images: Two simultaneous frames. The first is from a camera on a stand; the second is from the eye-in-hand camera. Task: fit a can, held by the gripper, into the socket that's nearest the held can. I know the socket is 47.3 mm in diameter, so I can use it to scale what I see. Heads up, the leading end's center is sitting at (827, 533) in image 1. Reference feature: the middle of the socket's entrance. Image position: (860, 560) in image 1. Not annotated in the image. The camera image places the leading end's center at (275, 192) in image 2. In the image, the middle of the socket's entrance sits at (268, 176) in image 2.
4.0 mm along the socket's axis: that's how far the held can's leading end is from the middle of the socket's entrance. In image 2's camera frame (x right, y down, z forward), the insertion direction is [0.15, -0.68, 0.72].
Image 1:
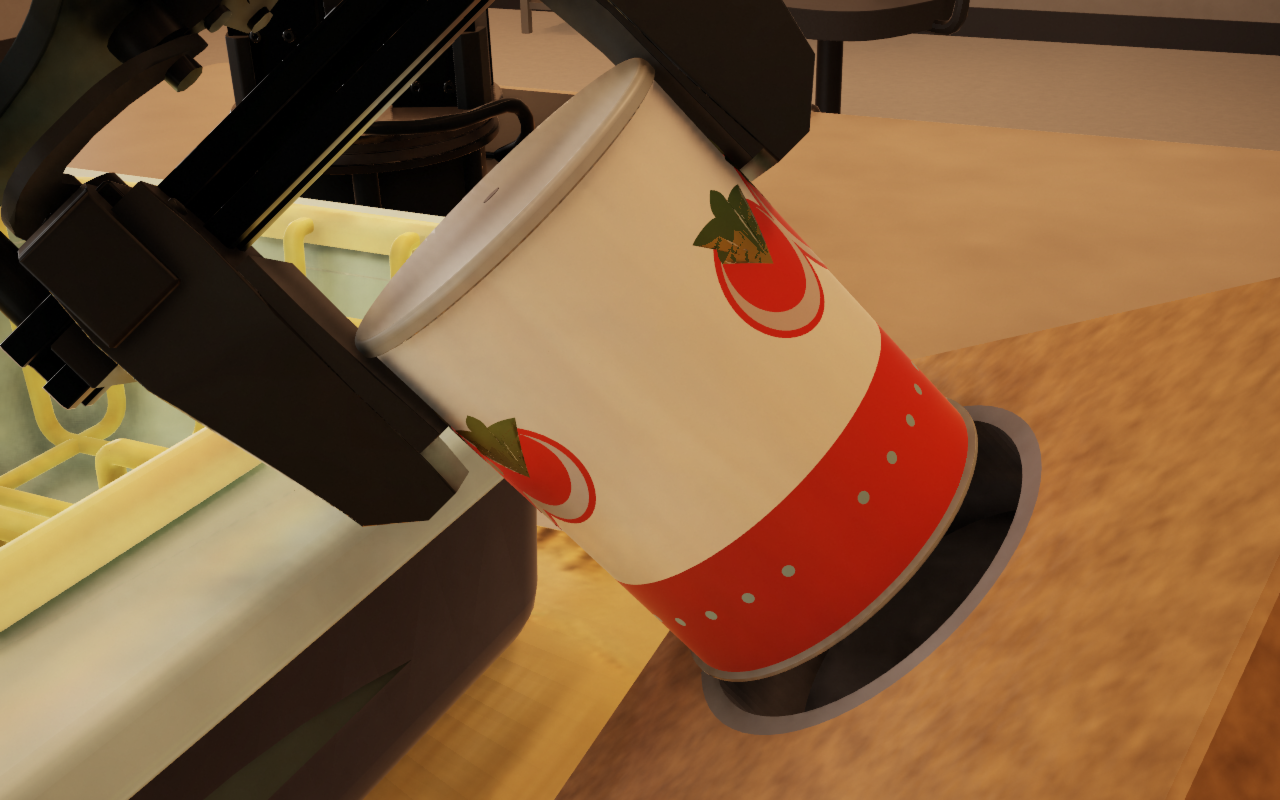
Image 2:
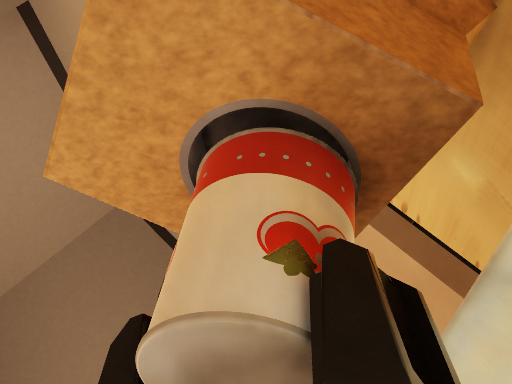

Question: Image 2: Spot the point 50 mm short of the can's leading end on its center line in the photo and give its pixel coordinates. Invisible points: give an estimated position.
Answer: (249, 346)

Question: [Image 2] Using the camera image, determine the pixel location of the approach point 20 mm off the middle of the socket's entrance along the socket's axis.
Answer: (258, 226)

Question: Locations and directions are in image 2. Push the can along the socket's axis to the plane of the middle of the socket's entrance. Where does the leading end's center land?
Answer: (277, 183)

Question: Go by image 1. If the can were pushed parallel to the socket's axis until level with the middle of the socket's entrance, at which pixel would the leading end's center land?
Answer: (847, 554)

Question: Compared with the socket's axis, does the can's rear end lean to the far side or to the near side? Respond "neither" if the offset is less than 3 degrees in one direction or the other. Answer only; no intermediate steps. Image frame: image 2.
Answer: neither

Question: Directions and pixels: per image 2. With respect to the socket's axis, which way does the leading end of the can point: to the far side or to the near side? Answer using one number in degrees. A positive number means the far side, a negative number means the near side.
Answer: 0

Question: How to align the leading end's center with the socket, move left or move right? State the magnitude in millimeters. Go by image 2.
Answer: Left, 3.1 mm

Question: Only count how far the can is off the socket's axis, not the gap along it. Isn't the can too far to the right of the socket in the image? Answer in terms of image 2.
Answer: Yes

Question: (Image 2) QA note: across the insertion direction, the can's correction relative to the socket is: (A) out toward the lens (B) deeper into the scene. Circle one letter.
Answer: A

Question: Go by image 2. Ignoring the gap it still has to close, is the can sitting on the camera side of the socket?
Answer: No

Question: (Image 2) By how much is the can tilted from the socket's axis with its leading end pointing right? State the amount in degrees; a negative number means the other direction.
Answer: -1

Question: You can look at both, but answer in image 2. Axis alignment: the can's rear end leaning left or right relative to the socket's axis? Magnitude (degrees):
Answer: Right, 1 degree

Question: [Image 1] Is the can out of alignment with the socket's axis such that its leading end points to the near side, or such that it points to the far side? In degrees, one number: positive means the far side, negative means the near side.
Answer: 0
